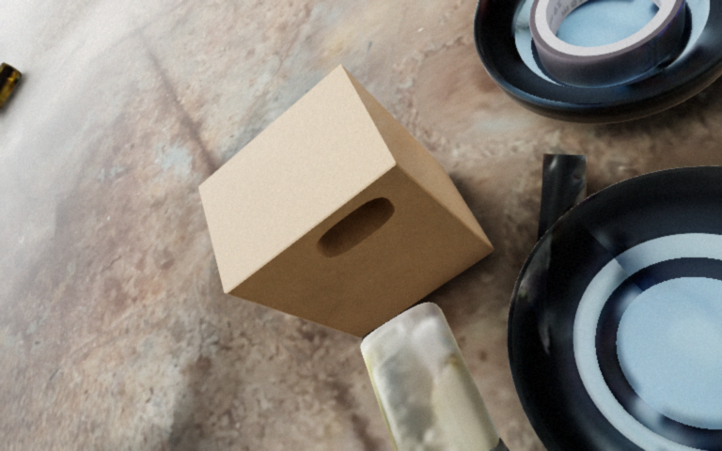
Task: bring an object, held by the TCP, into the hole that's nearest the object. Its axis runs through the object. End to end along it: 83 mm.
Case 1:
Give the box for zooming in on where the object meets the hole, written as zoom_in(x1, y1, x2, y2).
zoom_in(220, 101, 570, 451)
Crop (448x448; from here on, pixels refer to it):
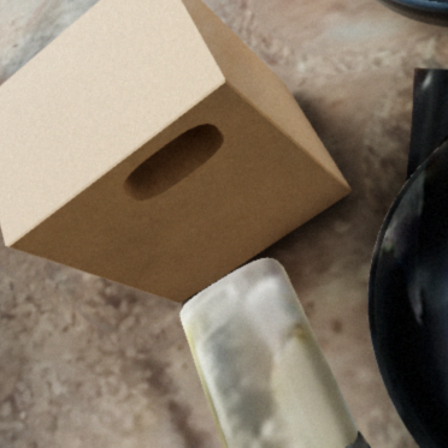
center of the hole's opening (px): [172, 163]
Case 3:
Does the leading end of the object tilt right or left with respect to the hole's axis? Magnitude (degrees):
2° right
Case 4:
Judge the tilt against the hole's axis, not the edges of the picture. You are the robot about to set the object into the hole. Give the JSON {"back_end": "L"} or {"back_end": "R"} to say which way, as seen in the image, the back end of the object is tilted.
{"back_end": "L"}
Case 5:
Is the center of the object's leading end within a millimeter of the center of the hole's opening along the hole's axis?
no
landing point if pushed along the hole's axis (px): [173, 164]
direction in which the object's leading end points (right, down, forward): [-0.29, -0.71, 0.65]
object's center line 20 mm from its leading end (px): [264, 375]
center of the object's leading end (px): [228, 287]
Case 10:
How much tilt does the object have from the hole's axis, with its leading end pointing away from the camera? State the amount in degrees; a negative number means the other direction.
6
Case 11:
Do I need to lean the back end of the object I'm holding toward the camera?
No.
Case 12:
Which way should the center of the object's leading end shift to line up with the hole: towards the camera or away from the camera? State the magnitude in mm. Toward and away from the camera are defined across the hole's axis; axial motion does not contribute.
0.4 mm towards
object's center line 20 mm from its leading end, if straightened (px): [269, 377]
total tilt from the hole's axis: 6°
